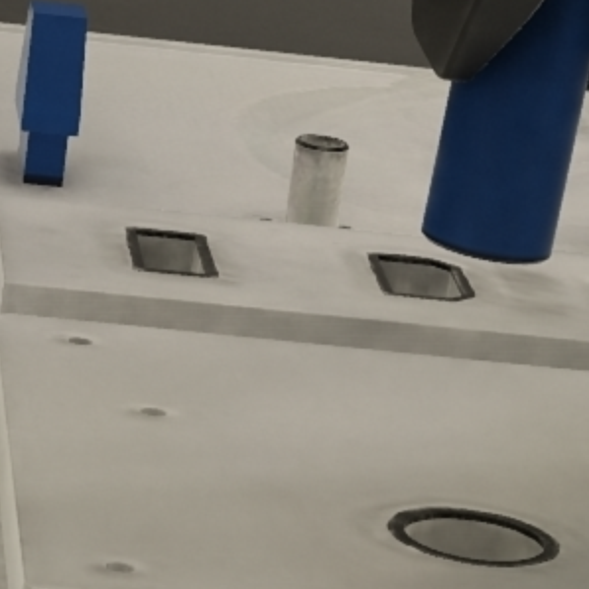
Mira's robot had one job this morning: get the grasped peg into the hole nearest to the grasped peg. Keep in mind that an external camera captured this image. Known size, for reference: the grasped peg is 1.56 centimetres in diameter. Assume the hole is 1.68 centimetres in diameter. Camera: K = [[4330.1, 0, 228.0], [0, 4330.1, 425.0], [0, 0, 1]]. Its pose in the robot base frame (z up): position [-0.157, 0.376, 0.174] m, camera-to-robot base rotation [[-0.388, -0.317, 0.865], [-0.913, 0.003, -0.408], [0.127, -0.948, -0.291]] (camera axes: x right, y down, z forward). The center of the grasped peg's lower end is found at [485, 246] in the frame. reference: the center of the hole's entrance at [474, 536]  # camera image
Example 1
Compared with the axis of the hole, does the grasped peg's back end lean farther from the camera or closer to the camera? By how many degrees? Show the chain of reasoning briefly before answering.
If it were straight, the grasped peg would be seen about 76° from end-on
It's seen about 77° from end-on
Its back end leans 77 - 76 = 1° farther from the camera, so its lower end points closer to the camera
So: farther, 1°

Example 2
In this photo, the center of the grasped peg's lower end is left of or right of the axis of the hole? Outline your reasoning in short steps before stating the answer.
Lower end at [485, 246], hole at [474, 536]
Gap along the axis ≈ 34.2 mm
Pushed straight in, it lands at [444, 519]
Its miss has a component of 32.1 px left
Scale that way ≈ 8.37 px/mm
Offset = 32.1 / 8.37 = 3.8 mm
So: left

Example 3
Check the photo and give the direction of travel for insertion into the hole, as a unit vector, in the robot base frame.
[0.00, 0.00, -1.00]

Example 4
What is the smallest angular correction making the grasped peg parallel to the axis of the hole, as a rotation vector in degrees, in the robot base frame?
[-3, 0, 0]

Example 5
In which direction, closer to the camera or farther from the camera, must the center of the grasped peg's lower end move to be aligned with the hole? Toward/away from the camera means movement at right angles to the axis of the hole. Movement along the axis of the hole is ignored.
closer

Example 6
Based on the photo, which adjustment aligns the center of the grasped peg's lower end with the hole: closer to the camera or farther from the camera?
closer

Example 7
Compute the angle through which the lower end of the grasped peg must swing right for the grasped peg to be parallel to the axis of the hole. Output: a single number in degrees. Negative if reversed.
3

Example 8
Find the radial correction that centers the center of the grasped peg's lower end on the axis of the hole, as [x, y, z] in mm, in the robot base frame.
[-6.0, -1.1, 0.0]
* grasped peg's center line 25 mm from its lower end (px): [527, 40]
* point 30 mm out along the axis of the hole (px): [510, 295]
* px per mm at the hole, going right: 8.4
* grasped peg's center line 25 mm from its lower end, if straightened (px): [516, 39]
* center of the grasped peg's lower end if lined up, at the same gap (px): [516, 261]
